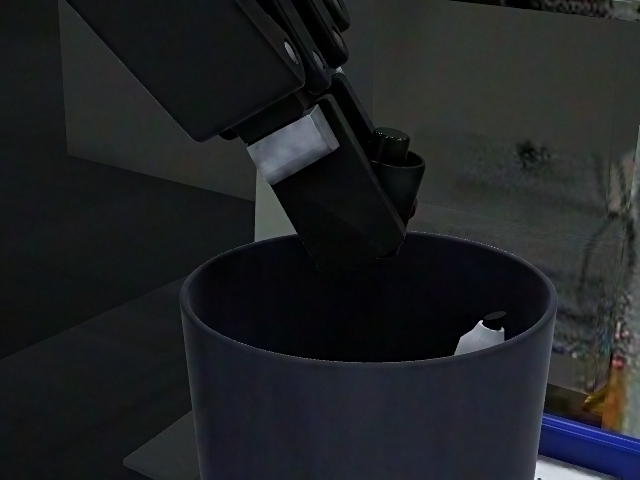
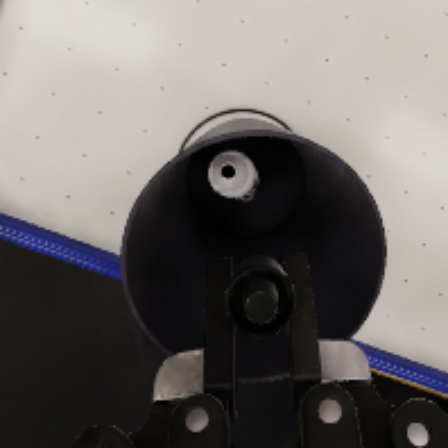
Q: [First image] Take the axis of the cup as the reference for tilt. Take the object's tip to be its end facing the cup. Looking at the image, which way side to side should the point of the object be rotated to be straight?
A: Right

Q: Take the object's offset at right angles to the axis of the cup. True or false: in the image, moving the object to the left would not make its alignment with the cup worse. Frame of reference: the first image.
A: False
